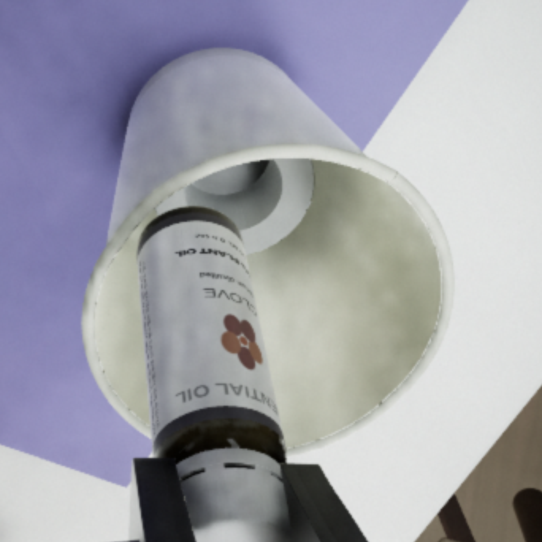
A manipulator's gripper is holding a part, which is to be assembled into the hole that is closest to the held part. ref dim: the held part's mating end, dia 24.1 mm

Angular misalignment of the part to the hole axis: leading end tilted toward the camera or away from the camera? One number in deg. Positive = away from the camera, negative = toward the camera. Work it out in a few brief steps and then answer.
If it were straight, the part would be seen about 32° from end-on
It's seen about 42° from end-on
Its rear end leans 42 - 32 = 10° away from the camera, so its leading end points toward the camera
=> -10

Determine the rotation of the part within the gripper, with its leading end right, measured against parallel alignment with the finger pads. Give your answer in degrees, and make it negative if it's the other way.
-1

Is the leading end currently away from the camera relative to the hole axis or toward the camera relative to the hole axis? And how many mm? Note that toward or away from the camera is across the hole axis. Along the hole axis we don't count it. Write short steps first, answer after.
Leading end at [188, 243], hole at [233, 189]
Gap along the axis ≈ 56.1 mm
Pushed straight in, it lands at [173, 137]
Its miss has a component of 62.9 px toward the camera
Scale that way ≈ 3.19 px/mm
Offset = 62.9 / 3.19 = 19.7 mm
=> Toward, 19.7 mm
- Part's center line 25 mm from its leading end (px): [200, 323]
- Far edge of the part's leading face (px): [197, 279]
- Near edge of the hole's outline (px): [225, 145]
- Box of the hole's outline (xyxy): [184, 144, 282, 231]
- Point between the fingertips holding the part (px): [222, 512]
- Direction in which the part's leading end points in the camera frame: [-0.04, -0.69, 0.72]
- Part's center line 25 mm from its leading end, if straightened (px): [198, 306]
